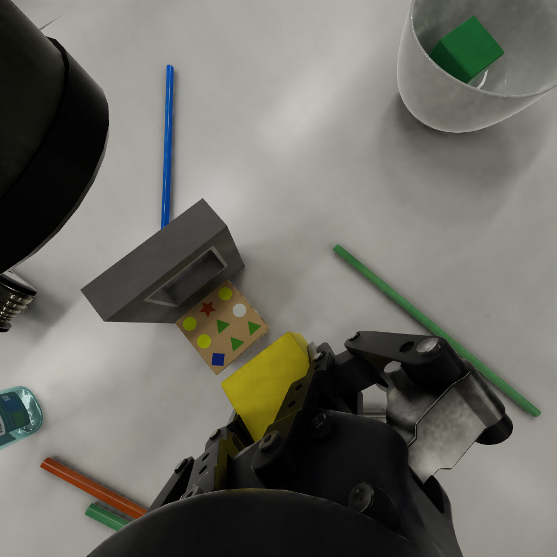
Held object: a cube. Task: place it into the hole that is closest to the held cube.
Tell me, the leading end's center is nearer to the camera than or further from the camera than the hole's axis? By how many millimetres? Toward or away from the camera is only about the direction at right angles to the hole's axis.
Hard to tell from this view: somewhere between 24.0 mm nearer and 14.0 mm nearer. I'd look again from closer, or from another side.
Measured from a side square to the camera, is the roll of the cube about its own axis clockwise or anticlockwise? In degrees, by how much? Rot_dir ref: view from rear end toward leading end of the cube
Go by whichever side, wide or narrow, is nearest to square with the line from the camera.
anticlockwise, 14.3°
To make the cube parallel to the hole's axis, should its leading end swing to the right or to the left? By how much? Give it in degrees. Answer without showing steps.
left, 6.6°
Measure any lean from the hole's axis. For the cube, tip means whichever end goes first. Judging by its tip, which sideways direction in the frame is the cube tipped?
Right
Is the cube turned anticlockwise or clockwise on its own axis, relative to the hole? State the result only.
anticlockwise
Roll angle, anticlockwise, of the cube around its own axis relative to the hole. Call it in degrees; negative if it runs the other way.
+9.1
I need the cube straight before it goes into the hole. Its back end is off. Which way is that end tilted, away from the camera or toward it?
Toward the camera.
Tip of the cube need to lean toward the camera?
Yes
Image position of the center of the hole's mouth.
(192, 280)
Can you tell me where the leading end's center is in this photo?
(265, 354)
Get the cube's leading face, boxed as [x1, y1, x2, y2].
[218, 330, 300, 383]
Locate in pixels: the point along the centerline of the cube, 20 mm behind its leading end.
(283, 381)
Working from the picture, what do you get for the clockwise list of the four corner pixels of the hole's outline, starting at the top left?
(148, 298), (210, 249), (224, 266), (177, 305)
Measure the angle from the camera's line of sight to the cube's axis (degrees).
84.0°
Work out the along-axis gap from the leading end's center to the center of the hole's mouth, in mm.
76.0 mm
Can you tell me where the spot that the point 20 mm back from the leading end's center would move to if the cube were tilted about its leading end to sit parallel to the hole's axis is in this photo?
(285, 378)
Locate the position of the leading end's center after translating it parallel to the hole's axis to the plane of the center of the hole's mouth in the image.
(193, 268)
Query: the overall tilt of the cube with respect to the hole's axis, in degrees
11.7°
